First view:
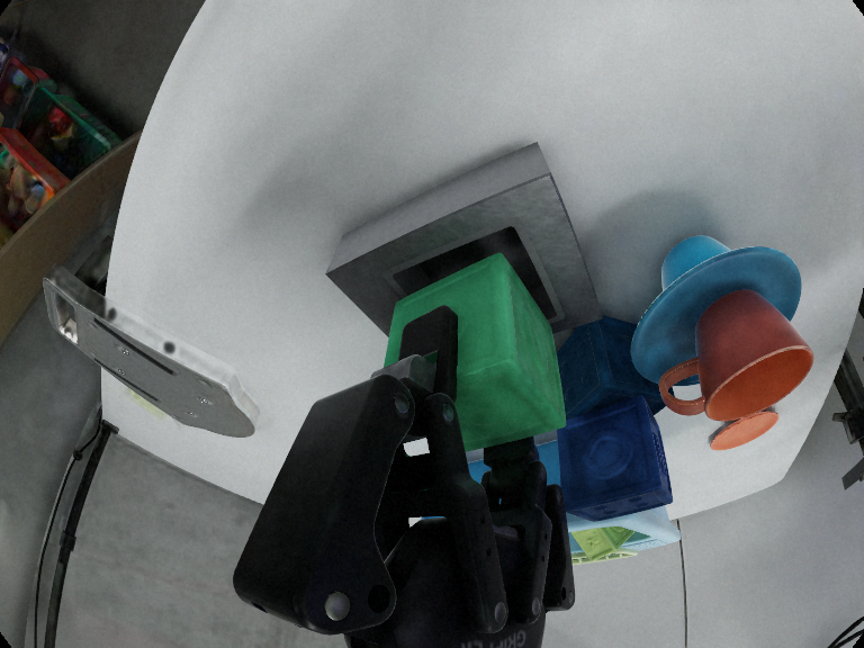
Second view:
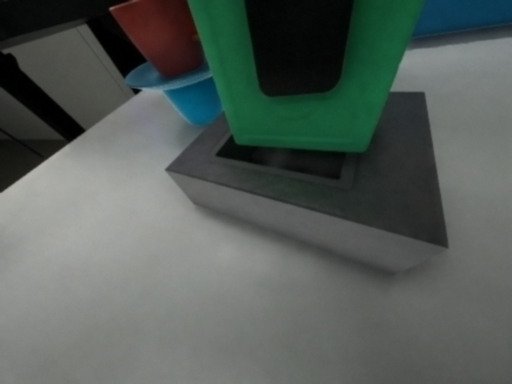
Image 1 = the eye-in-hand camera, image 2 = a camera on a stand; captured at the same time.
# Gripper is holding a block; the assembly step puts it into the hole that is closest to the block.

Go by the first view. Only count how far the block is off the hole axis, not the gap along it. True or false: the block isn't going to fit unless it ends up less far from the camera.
True
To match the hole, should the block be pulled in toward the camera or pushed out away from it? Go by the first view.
Pulled in
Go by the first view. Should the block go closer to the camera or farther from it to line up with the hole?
Closer
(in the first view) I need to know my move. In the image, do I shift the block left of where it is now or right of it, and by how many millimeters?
Right of it, 1.0 mm
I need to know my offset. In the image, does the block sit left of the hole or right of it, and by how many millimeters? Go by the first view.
Left of it, 1.0 mm
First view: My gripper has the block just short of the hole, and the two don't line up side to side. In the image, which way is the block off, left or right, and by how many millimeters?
Left, 1.0 mm
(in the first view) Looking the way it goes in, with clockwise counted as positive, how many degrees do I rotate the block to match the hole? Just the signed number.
+4.5
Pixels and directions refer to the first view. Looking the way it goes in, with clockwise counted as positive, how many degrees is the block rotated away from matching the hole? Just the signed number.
-4.5
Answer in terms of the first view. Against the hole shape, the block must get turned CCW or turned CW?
CW
